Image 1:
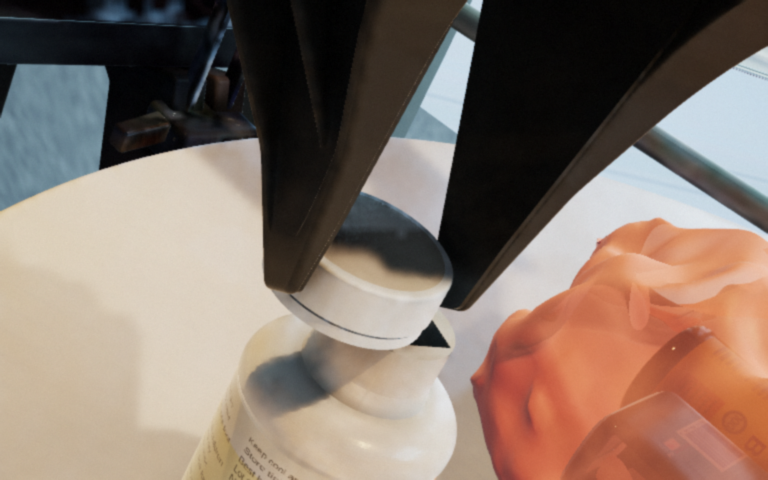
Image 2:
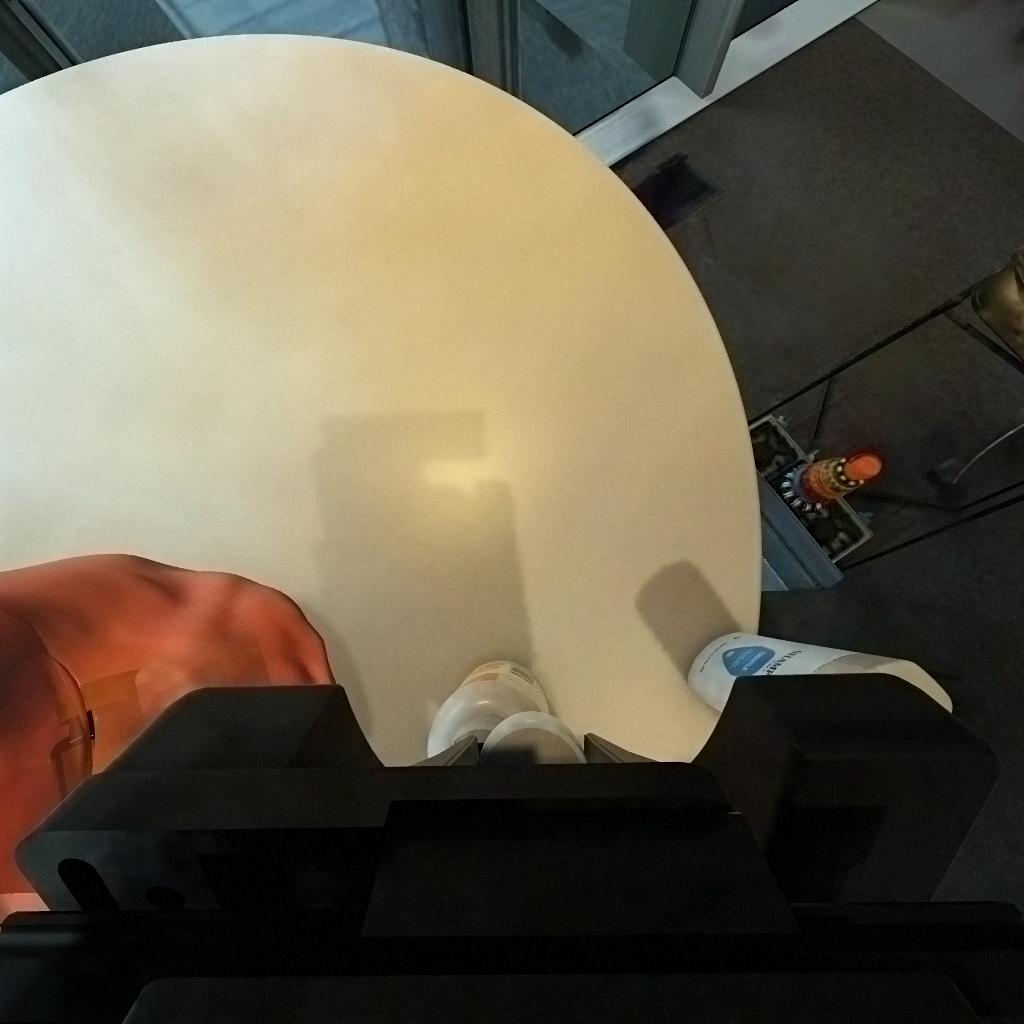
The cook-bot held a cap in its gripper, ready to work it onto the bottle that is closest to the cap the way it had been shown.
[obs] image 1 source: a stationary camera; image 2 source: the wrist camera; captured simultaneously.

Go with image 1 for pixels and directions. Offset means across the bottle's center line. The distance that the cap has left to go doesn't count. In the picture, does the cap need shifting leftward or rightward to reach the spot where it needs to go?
It needs shifting rightward.
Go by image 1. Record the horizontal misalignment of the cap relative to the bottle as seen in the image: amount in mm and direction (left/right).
13 mm left
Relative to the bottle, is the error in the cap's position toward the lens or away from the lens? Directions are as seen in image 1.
Toward the lens
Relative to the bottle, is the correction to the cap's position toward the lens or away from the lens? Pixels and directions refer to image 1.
Away from the lens
